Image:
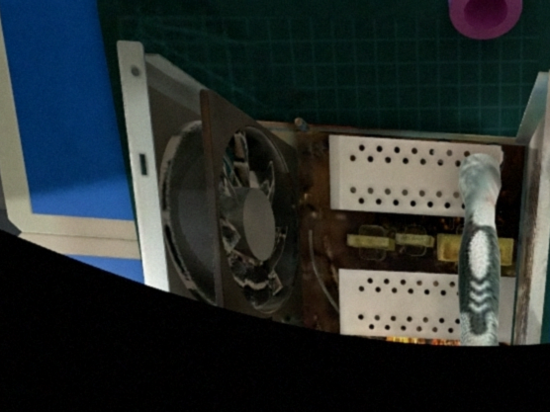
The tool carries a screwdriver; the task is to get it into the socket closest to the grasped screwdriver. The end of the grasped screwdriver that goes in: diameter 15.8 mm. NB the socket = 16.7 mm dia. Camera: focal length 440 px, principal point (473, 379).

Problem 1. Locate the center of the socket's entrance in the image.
(485, 12)
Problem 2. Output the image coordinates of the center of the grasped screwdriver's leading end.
(479, 166)
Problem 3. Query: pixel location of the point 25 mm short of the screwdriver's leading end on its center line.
(479, 225)
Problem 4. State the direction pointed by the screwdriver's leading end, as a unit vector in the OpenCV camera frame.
[0.01, -0.98, 0.22]
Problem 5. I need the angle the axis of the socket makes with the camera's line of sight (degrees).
51.5
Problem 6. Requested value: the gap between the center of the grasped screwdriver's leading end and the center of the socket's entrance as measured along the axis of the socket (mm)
57.3
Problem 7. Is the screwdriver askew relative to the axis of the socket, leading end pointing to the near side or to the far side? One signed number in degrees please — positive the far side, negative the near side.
13.9
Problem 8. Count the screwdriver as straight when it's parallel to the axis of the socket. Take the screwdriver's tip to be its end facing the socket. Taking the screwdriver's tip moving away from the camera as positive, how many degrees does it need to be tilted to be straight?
-13.9°
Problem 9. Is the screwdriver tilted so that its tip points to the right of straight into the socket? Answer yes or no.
yes
